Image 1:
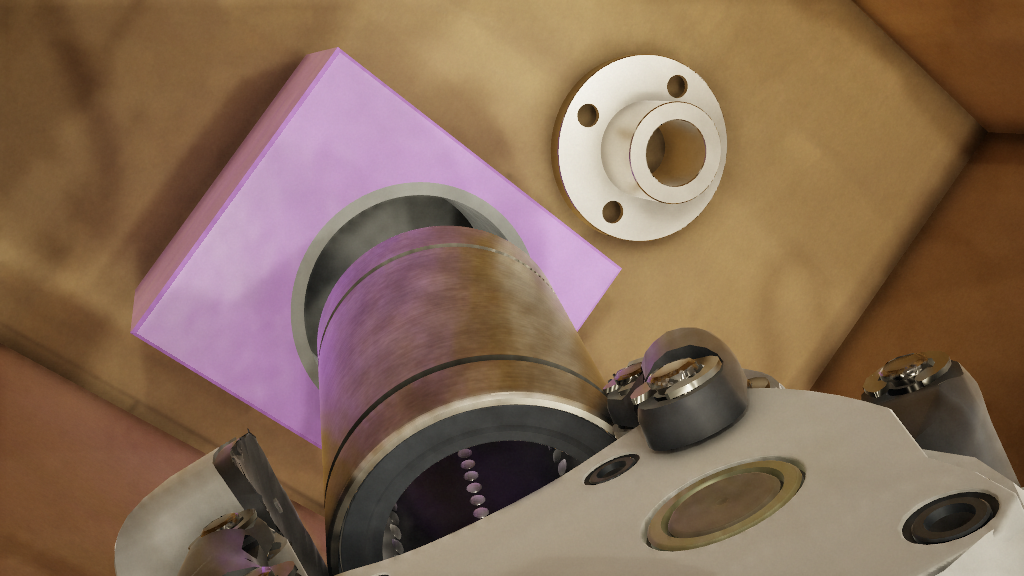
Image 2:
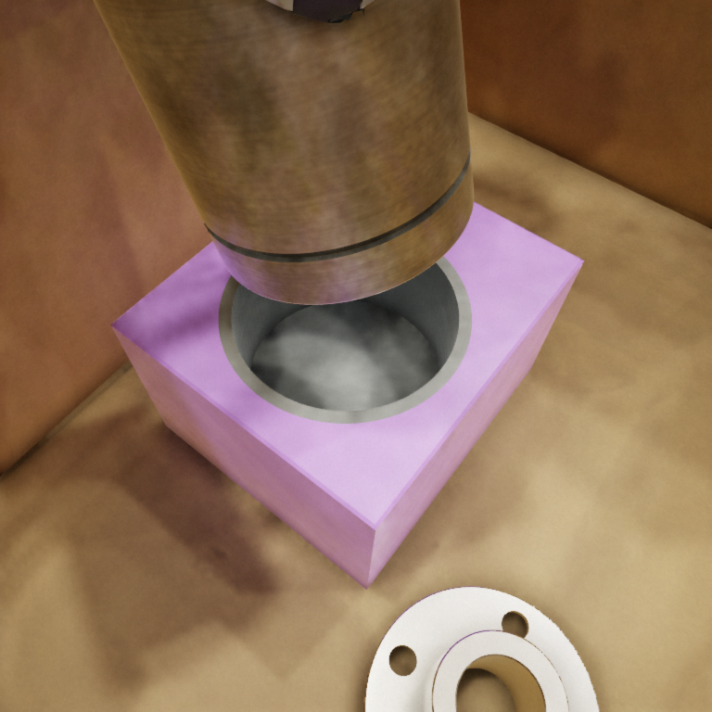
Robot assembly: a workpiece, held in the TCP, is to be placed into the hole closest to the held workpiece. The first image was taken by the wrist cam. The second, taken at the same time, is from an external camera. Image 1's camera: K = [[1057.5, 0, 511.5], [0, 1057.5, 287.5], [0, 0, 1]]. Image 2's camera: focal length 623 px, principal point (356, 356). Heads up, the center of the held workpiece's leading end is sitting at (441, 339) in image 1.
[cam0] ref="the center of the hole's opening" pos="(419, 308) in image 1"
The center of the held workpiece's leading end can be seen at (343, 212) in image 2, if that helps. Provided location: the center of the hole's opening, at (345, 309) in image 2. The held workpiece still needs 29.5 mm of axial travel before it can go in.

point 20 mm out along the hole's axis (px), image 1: (440, 326)
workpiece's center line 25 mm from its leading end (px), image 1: (458, 397)
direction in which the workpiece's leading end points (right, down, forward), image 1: [-0.19, -0.40, 0.90]
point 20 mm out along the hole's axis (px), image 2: (346, 252)
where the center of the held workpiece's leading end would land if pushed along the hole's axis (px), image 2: (343, 302)
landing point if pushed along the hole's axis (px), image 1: (410, 311)

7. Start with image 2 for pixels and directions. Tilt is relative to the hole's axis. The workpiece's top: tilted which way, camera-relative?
Away from the camera.

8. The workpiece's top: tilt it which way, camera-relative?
Toward the camera.

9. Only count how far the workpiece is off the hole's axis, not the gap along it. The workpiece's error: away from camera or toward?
Away from the camera.

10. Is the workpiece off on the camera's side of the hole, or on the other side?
the other side

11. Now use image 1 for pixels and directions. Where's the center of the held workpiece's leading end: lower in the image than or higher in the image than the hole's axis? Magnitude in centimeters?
0.1 cm lower
